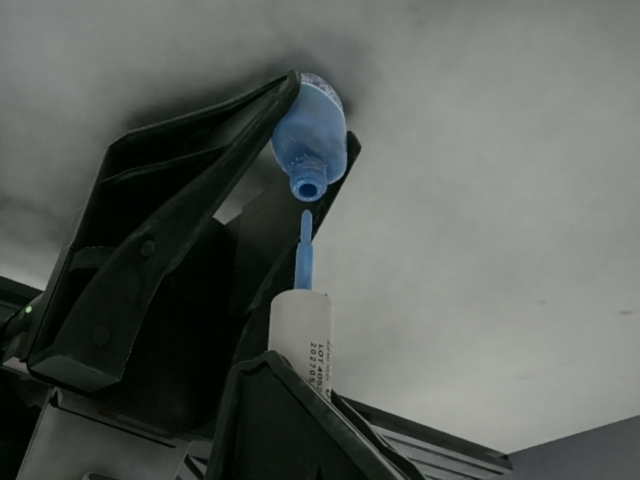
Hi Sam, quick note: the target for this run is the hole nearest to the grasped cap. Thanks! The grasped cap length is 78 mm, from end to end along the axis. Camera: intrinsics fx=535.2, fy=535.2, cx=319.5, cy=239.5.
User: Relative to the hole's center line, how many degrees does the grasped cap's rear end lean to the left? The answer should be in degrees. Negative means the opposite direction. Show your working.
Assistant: Leading end at (307, 211)
50 mm back along its center line: (299, 360)
If it were straight, that would be at (303, 358)
The difference has a component of 4.0 px to the left
At about 4.03 px/mm, that's 4.0 / 4.03 = 1.0 mm
Its rear end leans asin(1.0 / 50) = 1° that way, so its leading end points to the right
Answer: +1

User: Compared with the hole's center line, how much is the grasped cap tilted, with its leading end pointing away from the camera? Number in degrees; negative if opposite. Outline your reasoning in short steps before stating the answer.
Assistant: If it were straight, the grasped cap would be seen about 47° from end-on
It's seen about 48° from end-on
Its rear end leans 48 - 47 = 1° further from the camera, so its leading end points nearer to the camera
Answer: -1

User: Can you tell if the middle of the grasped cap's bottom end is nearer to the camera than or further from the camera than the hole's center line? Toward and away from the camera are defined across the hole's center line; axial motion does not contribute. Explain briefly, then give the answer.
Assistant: Leading end at (307, 211), hole at (308, 190)
Gap along the axis ≈ 16.1 mm
Pushed straight in, it lands at (308, 175)
Its miss has a component of 15.3 px nearer to the camera
Scale that way ≈ 2.18 px/mm
Offset = 15.3 / 2.18 = 7.0 mm
Answer: Nearer
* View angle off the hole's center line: 45°
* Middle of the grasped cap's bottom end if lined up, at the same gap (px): (307, 226)
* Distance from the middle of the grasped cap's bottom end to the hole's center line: 7.0 mm
